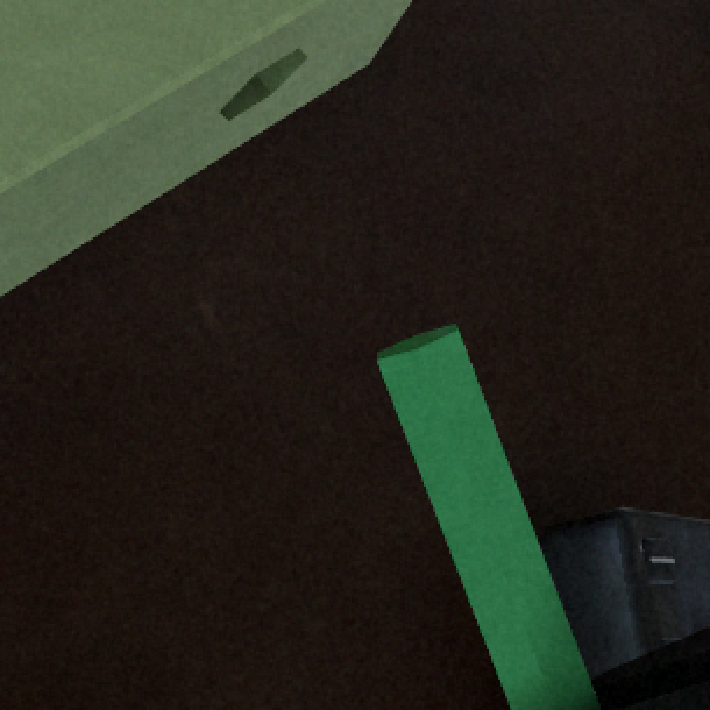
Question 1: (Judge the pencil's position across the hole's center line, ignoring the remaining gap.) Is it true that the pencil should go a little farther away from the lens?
No
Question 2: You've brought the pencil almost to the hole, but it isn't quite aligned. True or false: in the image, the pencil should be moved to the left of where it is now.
False
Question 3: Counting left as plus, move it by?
-3.7 mm
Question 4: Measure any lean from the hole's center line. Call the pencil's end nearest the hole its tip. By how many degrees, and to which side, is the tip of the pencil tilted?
19° to the right
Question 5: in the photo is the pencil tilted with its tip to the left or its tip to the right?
right
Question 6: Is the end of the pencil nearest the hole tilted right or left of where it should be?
right
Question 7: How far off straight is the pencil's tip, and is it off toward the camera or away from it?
11°, toward the camera
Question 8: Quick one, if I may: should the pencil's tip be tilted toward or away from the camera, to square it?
Away
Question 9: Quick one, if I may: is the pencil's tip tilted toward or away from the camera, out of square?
Toward
